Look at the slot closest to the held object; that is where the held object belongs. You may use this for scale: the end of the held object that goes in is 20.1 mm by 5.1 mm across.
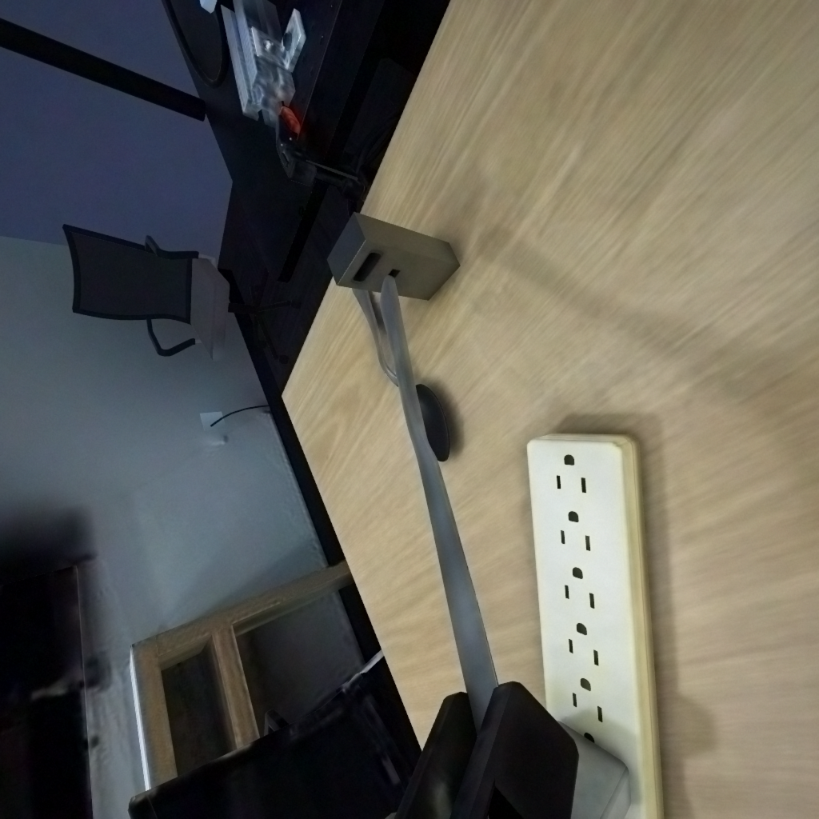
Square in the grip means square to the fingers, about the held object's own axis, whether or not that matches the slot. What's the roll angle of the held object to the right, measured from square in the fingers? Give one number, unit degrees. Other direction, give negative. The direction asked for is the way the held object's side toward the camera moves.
-13

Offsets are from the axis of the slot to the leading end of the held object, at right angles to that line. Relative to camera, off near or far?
Near

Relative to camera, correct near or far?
Far

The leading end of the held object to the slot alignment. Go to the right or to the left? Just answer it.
left

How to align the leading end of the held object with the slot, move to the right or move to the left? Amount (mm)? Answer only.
left, 6 mm

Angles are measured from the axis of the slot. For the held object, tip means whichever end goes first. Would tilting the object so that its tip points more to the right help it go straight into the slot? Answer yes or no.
no

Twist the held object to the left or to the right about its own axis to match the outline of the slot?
right

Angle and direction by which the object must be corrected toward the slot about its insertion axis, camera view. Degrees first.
16° clockwise

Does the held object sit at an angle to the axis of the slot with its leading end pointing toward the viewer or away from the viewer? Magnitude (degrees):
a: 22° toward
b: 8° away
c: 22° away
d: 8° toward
c

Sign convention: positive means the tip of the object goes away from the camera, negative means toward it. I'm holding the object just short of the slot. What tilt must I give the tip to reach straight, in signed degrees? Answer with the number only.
-22

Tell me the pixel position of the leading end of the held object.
(385, 284)

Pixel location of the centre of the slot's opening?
(366, 267)

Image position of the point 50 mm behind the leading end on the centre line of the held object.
(397, 339)

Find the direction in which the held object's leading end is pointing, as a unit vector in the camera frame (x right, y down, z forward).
[-0.16, -0.77, 0.62]

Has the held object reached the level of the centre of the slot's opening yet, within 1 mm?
no

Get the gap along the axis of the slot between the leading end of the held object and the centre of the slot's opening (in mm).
17 mm

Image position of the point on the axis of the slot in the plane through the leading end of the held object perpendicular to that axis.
(376, 289)

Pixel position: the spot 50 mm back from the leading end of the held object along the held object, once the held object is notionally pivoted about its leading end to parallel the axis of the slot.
(415, 355)

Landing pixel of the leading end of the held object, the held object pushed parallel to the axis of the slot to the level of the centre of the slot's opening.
(375, 261)
